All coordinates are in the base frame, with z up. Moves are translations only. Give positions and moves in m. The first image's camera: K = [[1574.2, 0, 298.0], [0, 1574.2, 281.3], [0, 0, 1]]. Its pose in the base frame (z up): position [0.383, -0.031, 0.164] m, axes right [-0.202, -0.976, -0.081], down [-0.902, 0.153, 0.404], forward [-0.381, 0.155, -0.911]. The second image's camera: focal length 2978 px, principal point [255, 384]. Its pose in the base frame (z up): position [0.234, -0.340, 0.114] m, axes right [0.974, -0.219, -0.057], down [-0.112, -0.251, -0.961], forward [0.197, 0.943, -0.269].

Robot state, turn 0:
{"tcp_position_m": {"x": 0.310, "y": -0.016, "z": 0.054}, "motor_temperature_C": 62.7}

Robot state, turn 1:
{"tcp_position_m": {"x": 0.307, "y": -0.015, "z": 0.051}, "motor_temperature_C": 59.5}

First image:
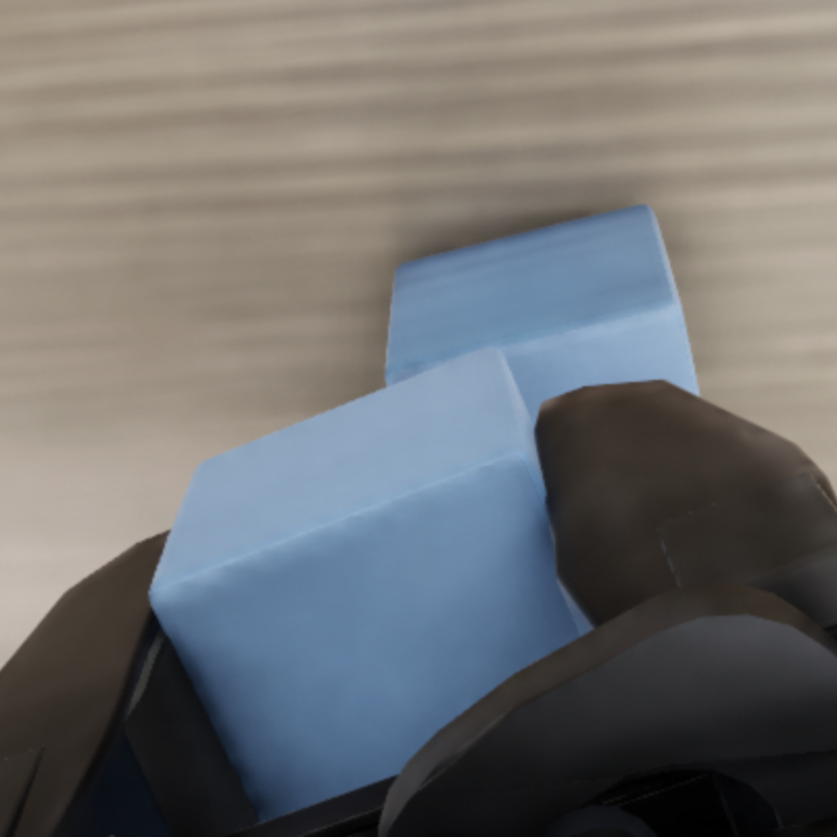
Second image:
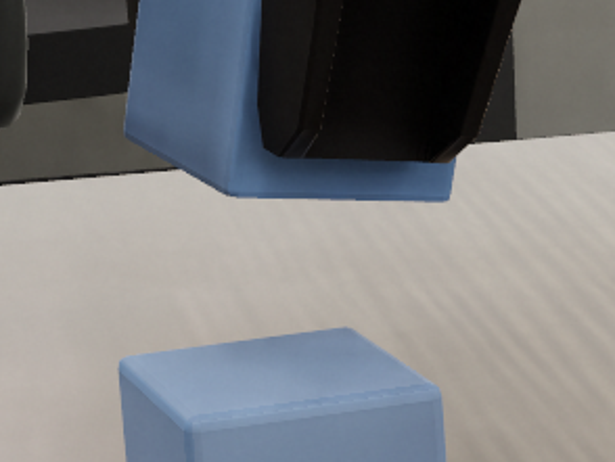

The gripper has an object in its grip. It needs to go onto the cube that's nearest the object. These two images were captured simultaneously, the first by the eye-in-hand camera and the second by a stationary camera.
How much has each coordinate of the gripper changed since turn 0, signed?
{"x": -0.003, "y": 0.001, "z": -0.003}
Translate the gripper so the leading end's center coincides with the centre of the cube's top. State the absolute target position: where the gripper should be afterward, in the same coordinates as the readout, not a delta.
{"x": 0.301, "y": -0.029, "z": 0.032}
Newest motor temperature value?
59.5 C
